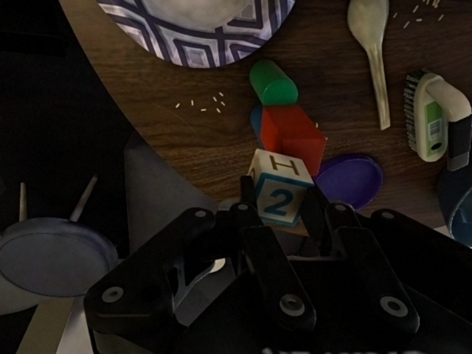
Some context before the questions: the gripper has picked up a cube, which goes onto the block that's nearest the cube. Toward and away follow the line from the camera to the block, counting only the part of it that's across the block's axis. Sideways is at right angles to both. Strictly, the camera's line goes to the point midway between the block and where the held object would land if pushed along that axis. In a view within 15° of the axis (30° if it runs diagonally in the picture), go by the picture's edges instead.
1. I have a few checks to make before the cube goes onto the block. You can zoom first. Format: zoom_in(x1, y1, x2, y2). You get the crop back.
zoom_in(150, 80, 370, 300)
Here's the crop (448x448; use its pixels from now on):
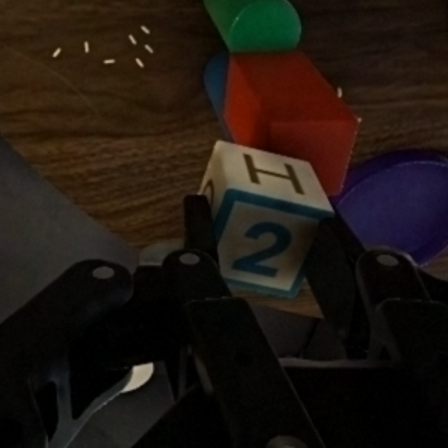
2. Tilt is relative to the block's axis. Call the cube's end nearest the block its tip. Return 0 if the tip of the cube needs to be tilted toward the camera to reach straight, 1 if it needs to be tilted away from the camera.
0
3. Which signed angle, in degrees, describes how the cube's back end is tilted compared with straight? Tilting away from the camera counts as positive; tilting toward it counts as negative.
-8°
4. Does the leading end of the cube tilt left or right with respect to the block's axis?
Right
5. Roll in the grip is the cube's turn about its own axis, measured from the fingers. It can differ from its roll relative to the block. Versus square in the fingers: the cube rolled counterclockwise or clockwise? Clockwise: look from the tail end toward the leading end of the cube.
Clockwise
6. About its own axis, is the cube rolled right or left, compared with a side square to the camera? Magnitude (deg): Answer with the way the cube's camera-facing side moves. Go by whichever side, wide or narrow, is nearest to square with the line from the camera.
Right, 32 deg
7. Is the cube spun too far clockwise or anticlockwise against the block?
clockwise
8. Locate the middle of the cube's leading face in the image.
(247, 191)
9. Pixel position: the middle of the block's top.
(308, 161)
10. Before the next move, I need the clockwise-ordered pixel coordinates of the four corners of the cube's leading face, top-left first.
(216, 138), (310, 161), (275, 240), (188, 221)
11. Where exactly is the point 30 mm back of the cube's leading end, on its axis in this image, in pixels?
(262, 247)
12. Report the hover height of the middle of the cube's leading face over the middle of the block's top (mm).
8.0 mm
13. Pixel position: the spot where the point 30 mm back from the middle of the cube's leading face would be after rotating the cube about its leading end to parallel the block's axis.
(273, 254)
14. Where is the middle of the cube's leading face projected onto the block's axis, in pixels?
(316, 175)
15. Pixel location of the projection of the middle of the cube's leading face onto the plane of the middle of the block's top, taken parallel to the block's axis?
(241, 177)
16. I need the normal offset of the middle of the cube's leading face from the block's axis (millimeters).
22.4 mm
